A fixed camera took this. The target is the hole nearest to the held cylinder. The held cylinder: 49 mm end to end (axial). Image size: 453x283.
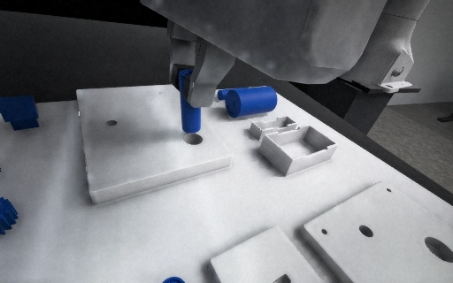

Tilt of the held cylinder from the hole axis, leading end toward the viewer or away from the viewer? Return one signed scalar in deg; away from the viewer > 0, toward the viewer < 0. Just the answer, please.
+2

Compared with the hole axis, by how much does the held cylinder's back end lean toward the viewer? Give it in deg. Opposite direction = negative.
+2

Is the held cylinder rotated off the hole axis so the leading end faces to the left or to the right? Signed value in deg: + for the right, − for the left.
+5
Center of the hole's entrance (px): [193, 138]
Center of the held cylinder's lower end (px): [191, 128]
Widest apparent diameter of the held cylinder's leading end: 19 px
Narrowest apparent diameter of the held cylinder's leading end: 11 px
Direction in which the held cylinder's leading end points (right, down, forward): [-0.08, 0.78, 0.62]
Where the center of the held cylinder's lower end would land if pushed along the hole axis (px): [190, 136]
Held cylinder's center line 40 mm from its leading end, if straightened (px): [195, 84]
